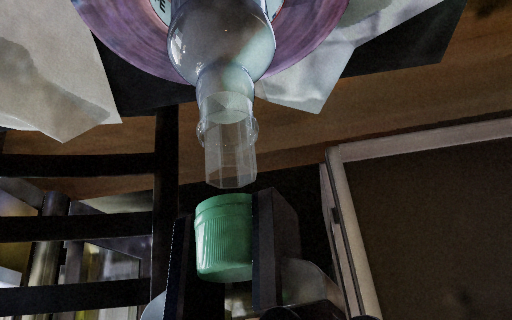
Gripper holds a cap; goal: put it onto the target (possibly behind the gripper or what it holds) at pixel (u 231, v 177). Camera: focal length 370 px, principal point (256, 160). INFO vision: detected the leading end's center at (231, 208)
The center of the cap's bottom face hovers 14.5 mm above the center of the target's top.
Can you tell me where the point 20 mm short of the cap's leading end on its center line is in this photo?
(236, 266)

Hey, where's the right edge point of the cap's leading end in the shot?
(267, 205)

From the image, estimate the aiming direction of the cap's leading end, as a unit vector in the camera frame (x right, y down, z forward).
[-0.11, -0.86, 0.50]

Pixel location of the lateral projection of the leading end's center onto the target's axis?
(233, 213)

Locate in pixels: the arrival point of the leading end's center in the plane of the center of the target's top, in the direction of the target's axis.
(229, 171)

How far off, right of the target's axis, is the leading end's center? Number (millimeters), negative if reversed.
-1

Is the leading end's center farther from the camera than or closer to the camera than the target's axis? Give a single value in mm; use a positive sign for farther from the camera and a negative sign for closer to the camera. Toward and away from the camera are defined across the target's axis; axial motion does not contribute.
-5

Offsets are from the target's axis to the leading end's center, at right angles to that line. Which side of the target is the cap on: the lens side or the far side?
the lens side

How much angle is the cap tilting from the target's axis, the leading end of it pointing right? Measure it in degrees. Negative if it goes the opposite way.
-1
